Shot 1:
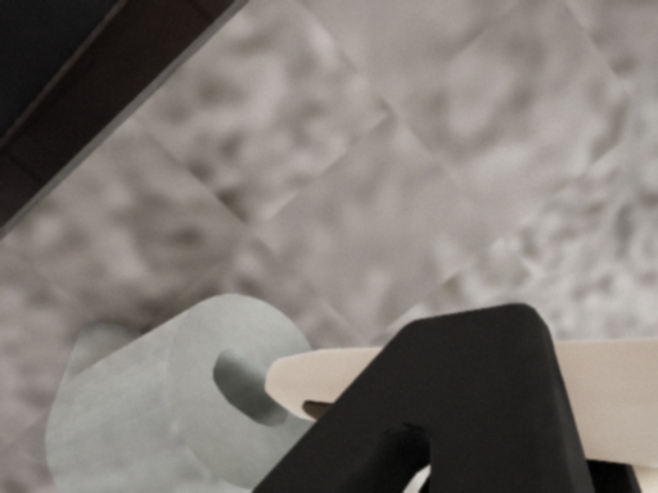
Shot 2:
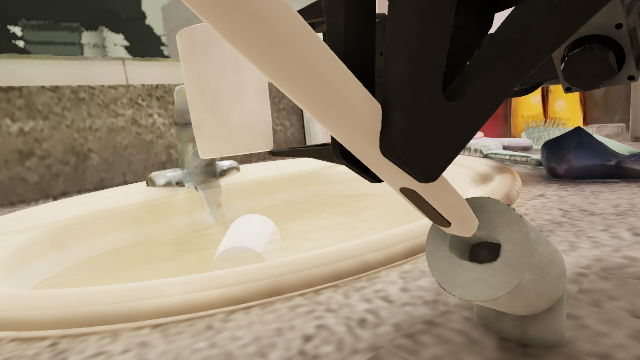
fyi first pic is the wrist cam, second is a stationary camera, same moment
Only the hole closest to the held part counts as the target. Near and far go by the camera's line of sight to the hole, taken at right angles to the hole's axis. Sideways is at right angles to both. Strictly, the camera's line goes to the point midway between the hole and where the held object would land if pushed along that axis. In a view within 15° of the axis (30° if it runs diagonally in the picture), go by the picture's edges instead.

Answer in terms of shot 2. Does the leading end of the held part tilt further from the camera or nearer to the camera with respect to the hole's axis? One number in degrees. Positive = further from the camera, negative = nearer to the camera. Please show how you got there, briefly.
Leading end at (466, 231)
50 mm back along its center line: (336, 104)
If it were straight, that would be at (343, 157)
The difference has a component of 40.5 px further from the camera
At about 3.78 px/mm, that's 40.5 / 3.78 = 10.7 mm
Its back end leans asin(10.7 / 50) = 12° that way, so its leading end points nearer to the camera
Answer: -12
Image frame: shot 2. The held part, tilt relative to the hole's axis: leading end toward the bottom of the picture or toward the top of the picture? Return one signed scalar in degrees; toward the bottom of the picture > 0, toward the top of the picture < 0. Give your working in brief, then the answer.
Leading end at (466, 231)
50 mm back along its center line: (336, 104)
If it were straight, that would be at (343, 157)
The difference has a component of 46.7 px toward the top of the picture
At about 5.76 px/mm, that's 46.7 / 5.76 = 8.1 mm
Its back end leans asin(8.1 / 50) = 9° that way, so its leading end points toward the bottom of the picture
Answer: 9
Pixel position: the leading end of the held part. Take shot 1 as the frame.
(277, 388)
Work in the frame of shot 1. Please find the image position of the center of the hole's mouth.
(253, 387)
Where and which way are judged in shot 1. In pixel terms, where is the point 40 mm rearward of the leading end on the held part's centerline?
(552, 398)
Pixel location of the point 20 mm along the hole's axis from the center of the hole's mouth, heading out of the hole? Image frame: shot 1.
(351, 347)
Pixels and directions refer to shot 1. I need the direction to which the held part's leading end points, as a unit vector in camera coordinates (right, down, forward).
[-0.69, 0.11, 0.72]
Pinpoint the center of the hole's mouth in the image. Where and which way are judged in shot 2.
(473, 246)
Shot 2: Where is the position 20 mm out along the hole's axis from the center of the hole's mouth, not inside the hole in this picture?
(439, 227)
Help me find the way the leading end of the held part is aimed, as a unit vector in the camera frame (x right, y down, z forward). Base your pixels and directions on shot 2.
[0.68, 0.54, 0.50]
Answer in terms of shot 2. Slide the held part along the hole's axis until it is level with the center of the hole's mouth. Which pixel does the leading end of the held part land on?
(476, 237)
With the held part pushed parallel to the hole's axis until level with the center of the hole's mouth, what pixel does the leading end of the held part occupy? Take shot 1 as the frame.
(245, 400)
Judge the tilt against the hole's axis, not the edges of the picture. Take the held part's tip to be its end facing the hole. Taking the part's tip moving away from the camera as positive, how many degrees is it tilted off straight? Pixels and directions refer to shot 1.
5°
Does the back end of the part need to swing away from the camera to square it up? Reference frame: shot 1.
Yes
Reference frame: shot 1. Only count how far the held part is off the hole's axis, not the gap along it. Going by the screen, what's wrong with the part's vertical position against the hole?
It's low
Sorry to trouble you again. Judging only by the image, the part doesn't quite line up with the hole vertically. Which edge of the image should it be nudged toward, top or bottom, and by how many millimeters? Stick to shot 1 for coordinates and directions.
Top, 1.2 mm
